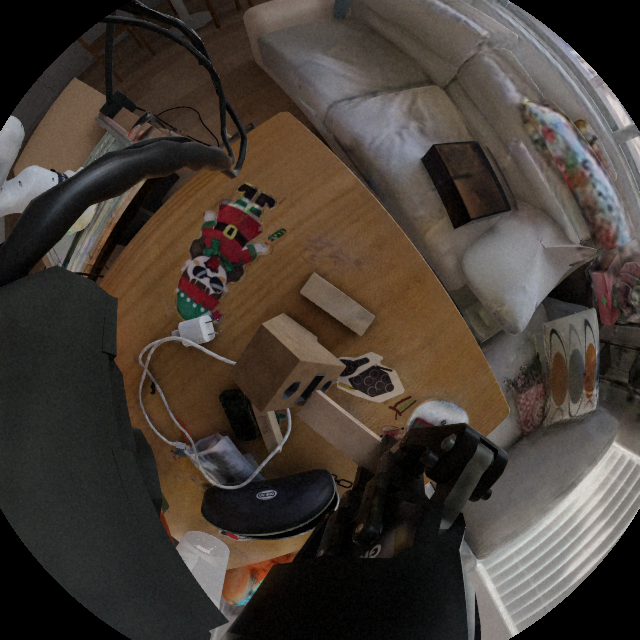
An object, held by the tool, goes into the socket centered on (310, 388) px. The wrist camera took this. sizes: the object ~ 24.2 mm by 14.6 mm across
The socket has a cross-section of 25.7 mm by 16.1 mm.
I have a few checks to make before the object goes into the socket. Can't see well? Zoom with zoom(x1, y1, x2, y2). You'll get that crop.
zoom(270, 300, 440, 470)
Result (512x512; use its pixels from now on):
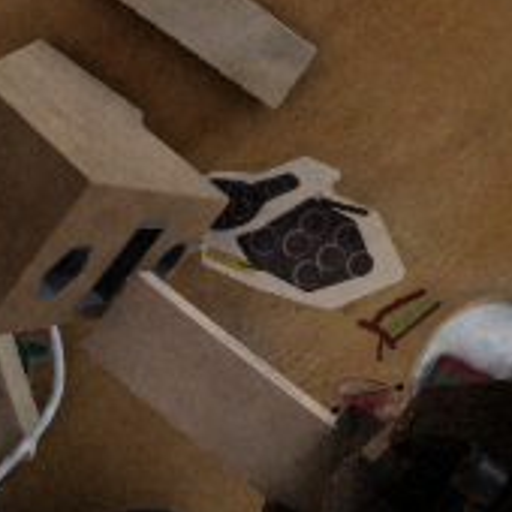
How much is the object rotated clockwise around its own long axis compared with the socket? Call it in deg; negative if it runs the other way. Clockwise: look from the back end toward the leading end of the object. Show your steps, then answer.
Across its leading end, its midline runs from [86, 342] to [144, 271]
Matched to the socket, that would run from [88, 341] to [142, 271]
So it's rolled about 8° clockwise
Answer: 8
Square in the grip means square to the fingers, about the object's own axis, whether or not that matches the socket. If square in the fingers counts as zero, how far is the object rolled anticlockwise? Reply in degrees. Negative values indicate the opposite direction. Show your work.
Across its leading end, its midline runs from [86, 342] to [144, 271]
Square in the fingers, that would run from [89, 341] to [141, 272]
So it's rolled about 11° clockwise
Answer: -11
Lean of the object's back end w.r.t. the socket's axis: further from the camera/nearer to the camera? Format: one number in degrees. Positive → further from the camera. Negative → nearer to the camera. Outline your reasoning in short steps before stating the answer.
If it were straight, the object would be seen about 74° from end-on
It's seen about 80° from end-on
Its back end leans 80 - 74 = 6° further from the camera, so its leading end points nearer to the camera
Answer: 6
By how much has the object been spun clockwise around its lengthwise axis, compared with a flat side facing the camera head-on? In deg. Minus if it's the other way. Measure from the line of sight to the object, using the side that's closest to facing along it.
-12
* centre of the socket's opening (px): [122, 267]
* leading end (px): [114, 307]
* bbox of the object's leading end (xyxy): [77, 271, 150, 345]
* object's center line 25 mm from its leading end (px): [190, 370]
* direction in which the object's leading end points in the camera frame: [-0.76, -0.56, 0.33]
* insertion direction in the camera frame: [-0.70, -0.55, 0.45]
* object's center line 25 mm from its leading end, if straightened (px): [185, 373]
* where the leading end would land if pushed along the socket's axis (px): [103, 296]
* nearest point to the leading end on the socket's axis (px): [133, 278]
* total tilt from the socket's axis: 7°
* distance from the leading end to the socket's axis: 10.4 mm
